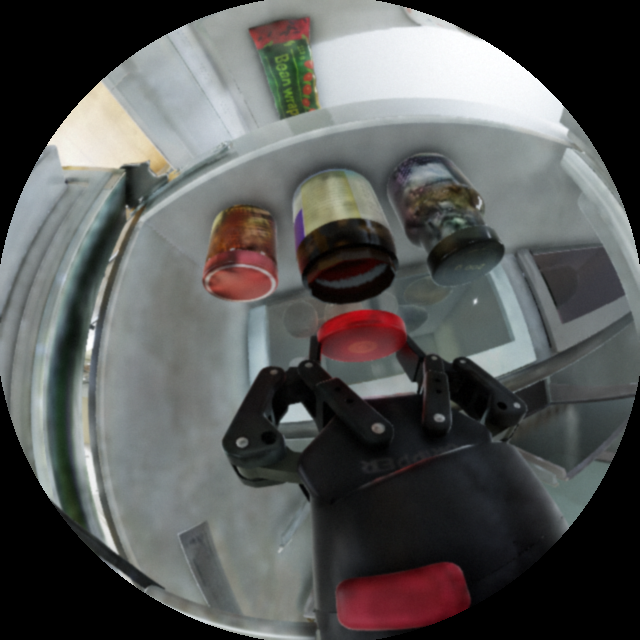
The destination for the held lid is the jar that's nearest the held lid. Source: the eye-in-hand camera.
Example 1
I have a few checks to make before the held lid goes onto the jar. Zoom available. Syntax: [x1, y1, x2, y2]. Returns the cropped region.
[260, 210, 440, 390]
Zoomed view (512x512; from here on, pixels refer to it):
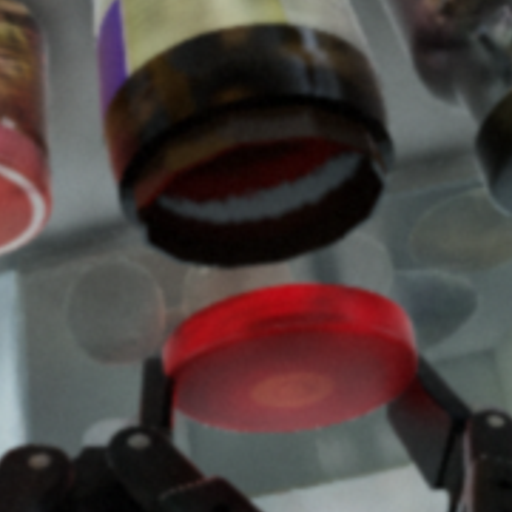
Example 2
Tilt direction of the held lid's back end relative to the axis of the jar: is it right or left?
Left
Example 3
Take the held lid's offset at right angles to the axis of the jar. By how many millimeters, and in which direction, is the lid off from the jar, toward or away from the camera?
31.7 mm away from the camera
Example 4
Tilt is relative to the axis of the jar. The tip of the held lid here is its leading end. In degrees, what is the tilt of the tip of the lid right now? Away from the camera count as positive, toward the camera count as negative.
+11°
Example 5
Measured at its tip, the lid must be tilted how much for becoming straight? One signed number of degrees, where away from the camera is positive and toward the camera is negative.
-11°
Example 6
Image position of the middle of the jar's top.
(264, 213)
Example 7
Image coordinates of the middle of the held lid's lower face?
(288, 351)
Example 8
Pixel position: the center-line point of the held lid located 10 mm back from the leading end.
(292, 387)
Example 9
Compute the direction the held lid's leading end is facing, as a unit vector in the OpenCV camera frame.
[-0.01, -0.86, 0.51]
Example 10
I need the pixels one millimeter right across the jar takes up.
4.5
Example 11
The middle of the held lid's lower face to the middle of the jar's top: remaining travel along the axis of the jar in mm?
23.0 mm
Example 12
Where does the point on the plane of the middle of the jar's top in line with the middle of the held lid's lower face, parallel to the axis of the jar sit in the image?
(272, 269)
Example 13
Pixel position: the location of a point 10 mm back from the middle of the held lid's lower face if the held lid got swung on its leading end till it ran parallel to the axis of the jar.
(295, 389)
